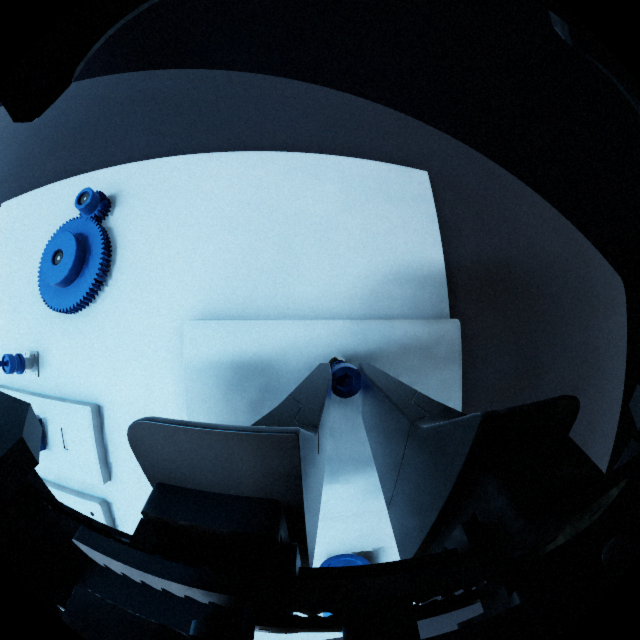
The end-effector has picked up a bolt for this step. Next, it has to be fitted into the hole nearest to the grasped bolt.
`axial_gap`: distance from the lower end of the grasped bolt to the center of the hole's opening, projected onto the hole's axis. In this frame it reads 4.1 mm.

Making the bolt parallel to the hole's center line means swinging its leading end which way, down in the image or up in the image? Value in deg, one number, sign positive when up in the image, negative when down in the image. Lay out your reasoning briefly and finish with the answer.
Leading end at (339, 368)
20 mm back along its center line: (343, 377)
If it were straight, that would be at (351, 370)
The difference has a component of 6.8 px down in the image
At about 2.5 px/mm, that's 6.8 / 2.5 = 2.7 mm
Its back end leans asin(2.7 / 20) = 8° that way, so its leading end points up in the image
So: -8

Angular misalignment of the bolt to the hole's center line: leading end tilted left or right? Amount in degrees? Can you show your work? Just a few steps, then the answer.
Leading end at (339, 368)
20 mm back along its center line: (343, 377)
If it were straight, that would be at (351, 370)
The difference has a component of 7.5 px left
At about 2.44 px/mm, that's 7.5 / 2.44 = 3.1 mm
Its back end leans asin(3.1 / 20) = 9° that way, so its leading end points right
So: right, 9°

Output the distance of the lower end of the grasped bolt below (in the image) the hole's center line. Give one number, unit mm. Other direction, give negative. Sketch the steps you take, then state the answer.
Leading end at (339, 368), hole at (337, 365)
Gap along the axis ≈ 4.1 mm
Pushed straight in, it lands at (337, 367)
Its miss has a component of 1.7 px down in the image
Scale that way ≈ 2.06 px/mm
Offset = 1.7 / 2.06 = 0.8 mm
So: 0.8
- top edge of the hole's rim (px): (337, 356)
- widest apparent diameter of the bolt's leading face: 17 px
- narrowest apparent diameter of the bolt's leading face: 16 px
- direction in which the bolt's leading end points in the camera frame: [-0.01, -0.02, 1.00]
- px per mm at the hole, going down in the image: 2.1
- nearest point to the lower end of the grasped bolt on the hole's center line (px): (339, 366)
